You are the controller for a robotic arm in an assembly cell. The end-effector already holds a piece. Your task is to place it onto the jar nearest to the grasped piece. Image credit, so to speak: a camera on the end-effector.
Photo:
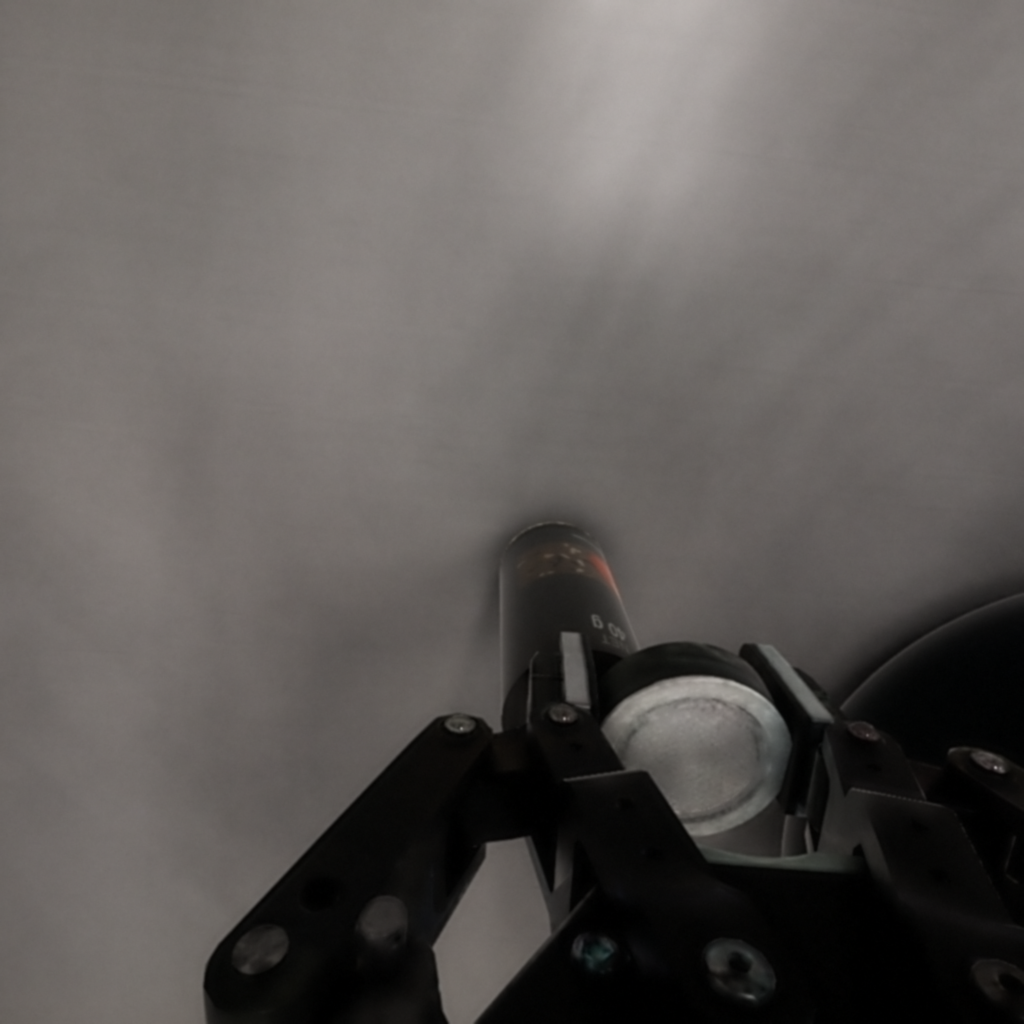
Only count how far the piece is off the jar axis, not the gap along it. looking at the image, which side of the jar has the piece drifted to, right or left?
right
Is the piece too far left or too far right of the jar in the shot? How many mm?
Right, 21.3 mm
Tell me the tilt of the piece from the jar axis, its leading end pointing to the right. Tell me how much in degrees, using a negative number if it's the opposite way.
2.9
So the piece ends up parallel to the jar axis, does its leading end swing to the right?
no
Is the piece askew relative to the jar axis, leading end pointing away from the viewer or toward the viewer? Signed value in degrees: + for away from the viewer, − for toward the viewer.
-1.3
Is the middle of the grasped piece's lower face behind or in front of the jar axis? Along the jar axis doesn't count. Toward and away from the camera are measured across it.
in front
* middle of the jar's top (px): (581,719)
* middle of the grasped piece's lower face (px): (676,720)
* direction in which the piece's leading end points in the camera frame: [0.02, -0.37, 0.93]
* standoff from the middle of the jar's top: 18.5 mm
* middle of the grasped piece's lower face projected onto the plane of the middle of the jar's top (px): (656,672)
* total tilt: 3.1°
